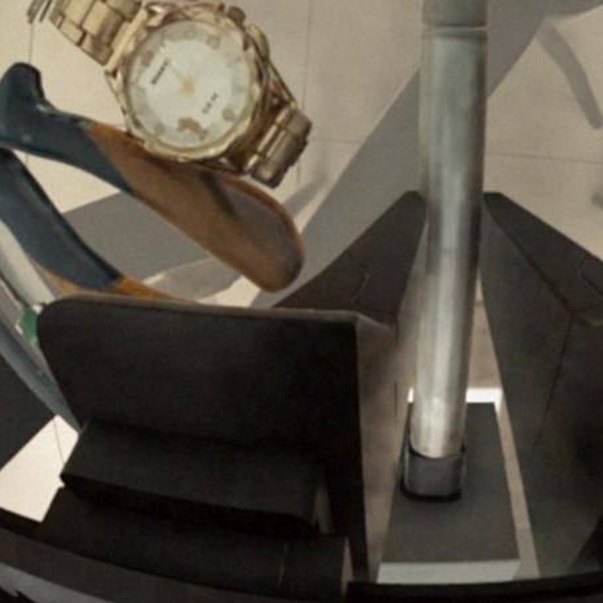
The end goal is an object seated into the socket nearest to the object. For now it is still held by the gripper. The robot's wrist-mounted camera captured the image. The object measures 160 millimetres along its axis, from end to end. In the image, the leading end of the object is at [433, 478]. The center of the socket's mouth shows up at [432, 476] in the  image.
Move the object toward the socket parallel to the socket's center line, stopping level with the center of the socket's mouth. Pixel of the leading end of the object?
[432, 482]

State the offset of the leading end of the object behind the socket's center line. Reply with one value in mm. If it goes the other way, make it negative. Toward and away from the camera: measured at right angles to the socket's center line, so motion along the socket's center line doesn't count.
-2.0

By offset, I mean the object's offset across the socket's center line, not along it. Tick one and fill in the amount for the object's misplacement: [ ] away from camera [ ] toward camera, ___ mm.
Toward camera, 2.0 mm

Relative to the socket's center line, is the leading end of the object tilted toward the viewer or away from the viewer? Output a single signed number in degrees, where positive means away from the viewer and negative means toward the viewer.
-10

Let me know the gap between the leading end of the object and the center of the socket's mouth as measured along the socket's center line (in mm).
1.8 mm

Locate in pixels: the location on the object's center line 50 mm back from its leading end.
[444, 318]

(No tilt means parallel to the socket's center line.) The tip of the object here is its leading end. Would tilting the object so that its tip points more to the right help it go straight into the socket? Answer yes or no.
no
